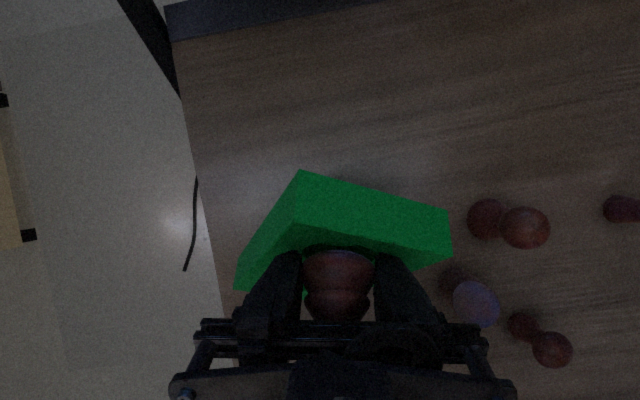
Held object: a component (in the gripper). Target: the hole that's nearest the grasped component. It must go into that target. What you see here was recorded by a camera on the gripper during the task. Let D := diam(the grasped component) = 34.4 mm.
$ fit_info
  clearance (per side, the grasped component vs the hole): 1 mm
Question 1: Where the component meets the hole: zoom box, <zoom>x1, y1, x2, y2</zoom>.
<zoom>280, 180, 420, 320</zoom>
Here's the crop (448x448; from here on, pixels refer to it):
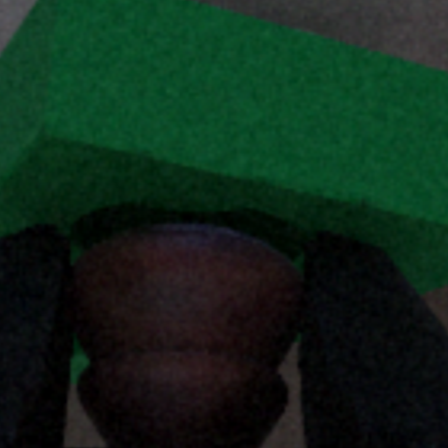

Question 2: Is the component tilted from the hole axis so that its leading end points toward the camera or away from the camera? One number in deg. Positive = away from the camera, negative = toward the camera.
6

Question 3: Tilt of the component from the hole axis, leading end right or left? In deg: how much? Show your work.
Leading end at (185, 262)
20 mm back along its center line: (182, 400)
If it were straight, that would be at (180, 404)
The difference has a component of 1.9 px right
At about 7.39 px/mm, that's 1.9 / 7.39 = 0.3 mm
Its rear end leans asin(0.3 / 20) = 1° that way, so its leading end points left
Answer: Left, 1°

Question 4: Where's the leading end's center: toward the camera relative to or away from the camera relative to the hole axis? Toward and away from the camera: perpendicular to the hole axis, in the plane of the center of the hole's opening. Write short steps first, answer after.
Leading end at (185, 262), hole at (186, 242)
Gap along the axis ≈ 5.9 mm
Pushed straight in, it lands at (186, 223)
Its miss has a component of 18.1 px toward the camera
Scale that way ≈ 2.19 px/mm
Offset = 18.1 / 2.19 = 8.3 mm
Answer: Toward

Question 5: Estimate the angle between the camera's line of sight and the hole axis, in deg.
71°

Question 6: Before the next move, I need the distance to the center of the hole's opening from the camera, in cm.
16.7 cm

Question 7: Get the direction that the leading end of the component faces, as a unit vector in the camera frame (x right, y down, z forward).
[0.05, -0.83, 0.56]
